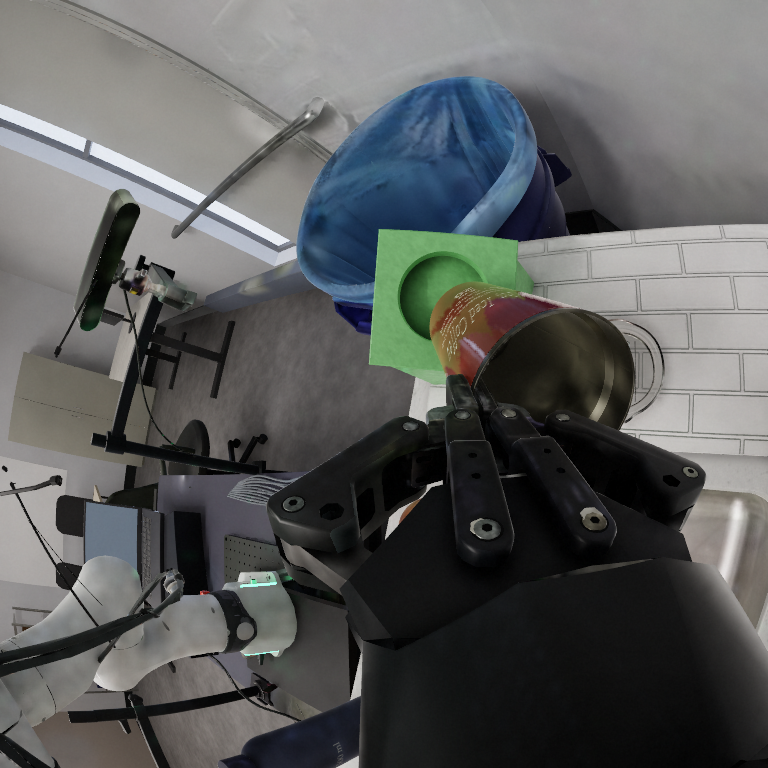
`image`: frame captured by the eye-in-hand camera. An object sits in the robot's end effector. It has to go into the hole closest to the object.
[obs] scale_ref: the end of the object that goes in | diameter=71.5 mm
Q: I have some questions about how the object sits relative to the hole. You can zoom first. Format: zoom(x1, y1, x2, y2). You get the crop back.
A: zoom(350, 180, 630, 460)
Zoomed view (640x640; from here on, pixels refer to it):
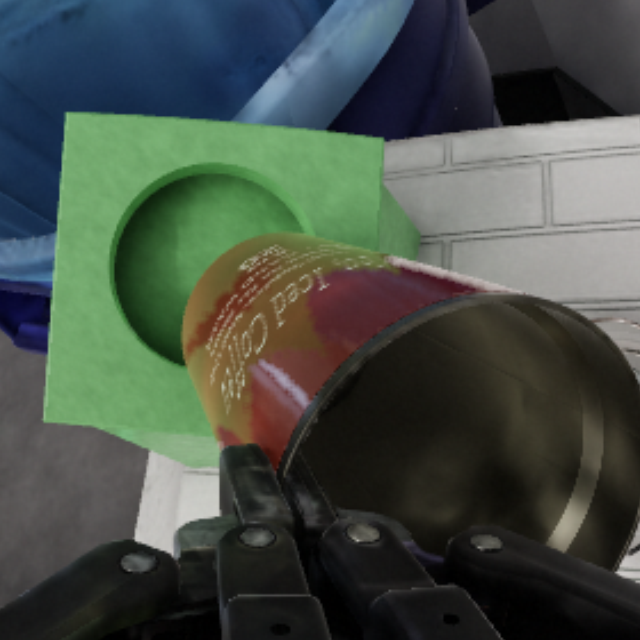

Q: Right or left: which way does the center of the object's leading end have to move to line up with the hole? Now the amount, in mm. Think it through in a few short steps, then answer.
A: Leading end at (280, 332), hole at (215, 267)
Gap along the axis ≈ 15.7 mm
Pushed straight in, it lands at (276, 332)
Its miss has a component of 61.3 px right
Scale that way ≈ 2.79 px/mm
Offset = 61.3 / 2.79 = 22.0 mm
Answer: left, 22.0 mm

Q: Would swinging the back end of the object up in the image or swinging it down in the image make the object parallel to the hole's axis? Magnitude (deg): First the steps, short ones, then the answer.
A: Leading end at (280, 332)
50 mm back along its center line: (329, 375)
If it were straight, that would be at (297, 331)
The difference has a component of 42.5 px down in the image
At about 3.52 px/mm, that's 42.5 / 3.52 = 12.1 mm
Its back end leans asin(12.1 / 50) = 14° that way, so its leading end points up in the image
Answer: up, 14 degrees

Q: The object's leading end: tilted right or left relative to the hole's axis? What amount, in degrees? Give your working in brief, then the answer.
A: Leading end at (280, 332)
50 mm back along its center line: (329, 375)
If it were straight, that would be at (297, 331)
The difference has a component of 34.3 px right
At about 3.46 px/mm, that's 34.3 / 3.46 = 9.9 mm
Its back end leans asin(9.9 / 50) = 11° that way, so its leading end points left
Answer: left, 11 degrees

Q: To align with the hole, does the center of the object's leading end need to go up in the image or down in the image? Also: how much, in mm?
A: up, 22.7 mm

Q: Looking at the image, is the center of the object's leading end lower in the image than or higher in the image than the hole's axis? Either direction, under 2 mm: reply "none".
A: lower

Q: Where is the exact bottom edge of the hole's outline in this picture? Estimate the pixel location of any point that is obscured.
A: (214, 374)

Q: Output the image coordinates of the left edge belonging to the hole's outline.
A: (108, 267)

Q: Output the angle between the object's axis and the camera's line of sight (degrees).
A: 22 degrees

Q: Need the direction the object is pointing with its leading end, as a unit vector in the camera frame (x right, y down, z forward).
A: [-0.07, -0.39, 0.92]
